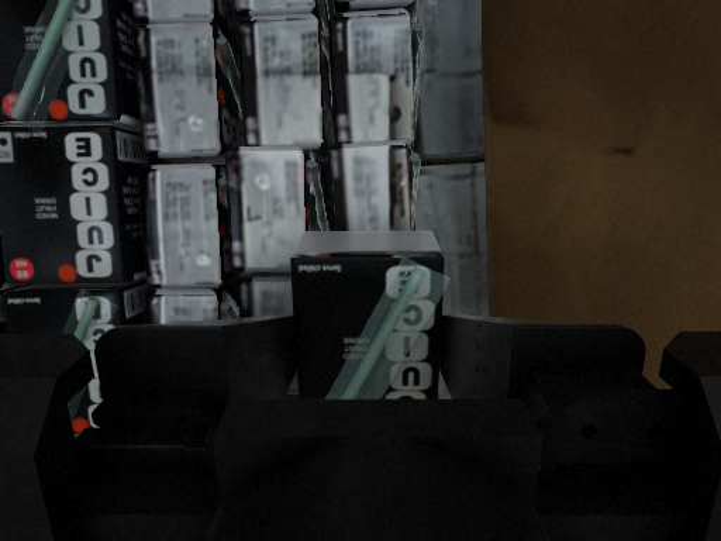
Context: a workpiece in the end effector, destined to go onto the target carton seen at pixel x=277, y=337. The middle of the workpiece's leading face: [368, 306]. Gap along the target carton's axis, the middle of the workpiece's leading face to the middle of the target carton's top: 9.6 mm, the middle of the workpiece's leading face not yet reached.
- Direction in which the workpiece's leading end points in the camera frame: [0.02, -0.33, 0.94]
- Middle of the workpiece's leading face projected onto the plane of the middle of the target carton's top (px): [368, 301]

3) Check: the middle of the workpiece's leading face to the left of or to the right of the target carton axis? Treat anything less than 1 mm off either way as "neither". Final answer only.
Right

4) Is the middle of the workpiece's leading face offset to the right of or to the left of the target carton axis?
Right

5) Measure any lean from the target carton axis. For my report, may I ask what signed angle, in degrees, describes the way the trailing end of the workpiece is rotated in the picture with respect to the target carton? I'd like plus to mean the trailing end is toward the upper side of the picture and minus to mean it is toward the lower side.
-11°

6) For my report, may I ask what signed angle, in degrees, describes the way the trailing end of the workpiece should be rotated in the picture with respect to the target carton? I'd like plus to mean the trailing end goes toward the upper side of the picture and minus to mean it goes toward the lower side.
+11°

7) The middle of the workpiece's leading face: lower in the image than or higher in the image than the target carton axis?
Higher

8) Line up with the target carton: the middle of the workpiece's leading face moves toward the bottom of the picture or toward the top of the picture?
Down
